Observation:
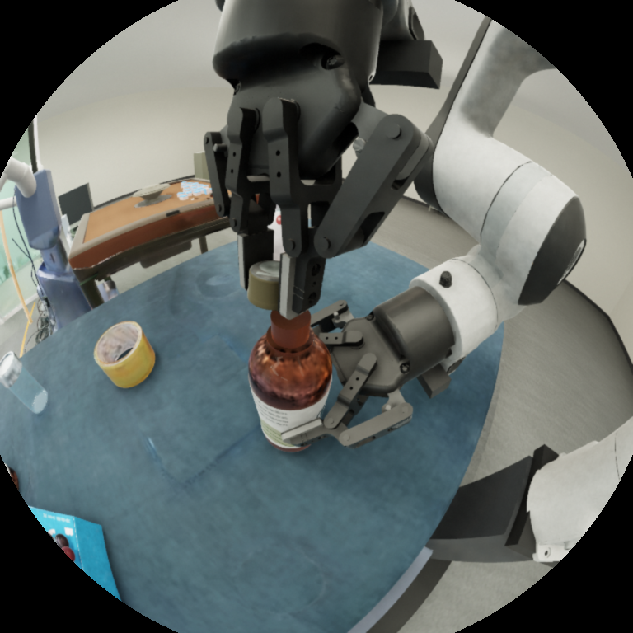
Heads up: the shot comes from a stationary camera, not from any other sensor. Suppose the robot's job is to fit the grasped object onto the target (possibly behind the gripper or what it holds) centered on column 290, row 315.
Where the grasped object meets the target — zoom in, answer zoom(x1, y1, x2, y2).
zoom(230, 260, 340, 370)
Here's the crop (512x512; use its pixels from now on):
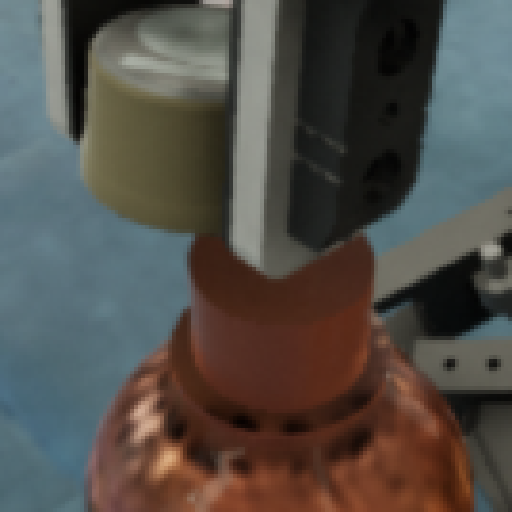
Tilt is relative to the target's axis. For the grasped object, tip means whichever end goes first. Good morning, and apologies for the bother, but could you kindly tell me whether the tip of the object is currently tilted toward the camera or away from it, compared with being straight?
Toward
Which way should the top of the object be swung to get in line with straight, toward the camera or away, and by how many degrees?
Toward the camera, 7°
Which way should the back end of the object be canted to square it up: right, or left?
It should be canted left.
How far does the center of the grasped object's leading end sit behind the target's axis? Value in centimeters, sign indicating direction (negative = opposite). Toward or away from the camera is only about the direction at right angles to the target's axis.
0.60
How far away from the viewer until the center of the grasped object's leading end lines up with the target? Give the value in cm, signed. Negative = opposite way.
-0.60
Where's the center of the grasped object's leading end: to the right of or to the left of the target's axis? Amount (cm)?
Left, 1.09 cm
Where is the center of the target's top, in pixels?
[281, 258]
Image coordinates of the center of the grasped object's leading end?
[198, 170]
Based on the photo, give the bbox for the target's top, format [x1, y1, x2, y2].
[188, 199, 375, 325]
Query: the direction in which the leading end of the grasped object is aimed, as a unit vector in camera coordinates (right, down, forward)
[-0.16, 0.81, 0.56]
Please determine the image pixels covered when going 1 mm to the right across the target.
7.5
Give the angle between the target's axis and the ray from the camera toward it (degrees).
48°
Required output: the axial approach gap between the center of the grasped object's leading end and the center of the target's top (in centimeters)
1.02 cm
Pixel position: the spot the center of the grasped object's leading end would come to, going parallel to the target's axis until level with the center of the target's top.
[200, 230]
